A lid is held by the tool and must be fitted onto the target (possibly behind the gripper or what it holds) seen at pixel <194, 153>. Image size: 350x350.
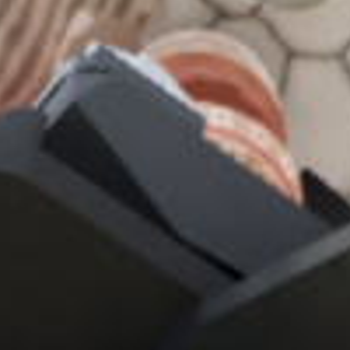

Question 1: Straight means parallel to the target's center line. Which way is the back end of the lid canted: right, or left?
It's canted left.
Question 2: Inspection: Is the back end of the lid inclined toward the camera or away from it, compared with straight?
The back end is inclined 14.6° away from the camera.
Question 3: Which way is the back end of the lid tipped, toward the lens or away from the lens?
Away from the lens
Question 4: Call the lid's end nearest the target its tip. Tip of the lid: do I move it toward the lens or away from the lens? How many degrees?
Away from the lens, 14.6°
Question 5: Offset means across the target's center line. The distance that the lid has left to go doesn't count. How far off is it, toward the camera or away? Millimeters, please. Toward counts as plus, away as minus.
+2 mm
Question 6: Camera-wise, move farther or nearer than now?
Farther
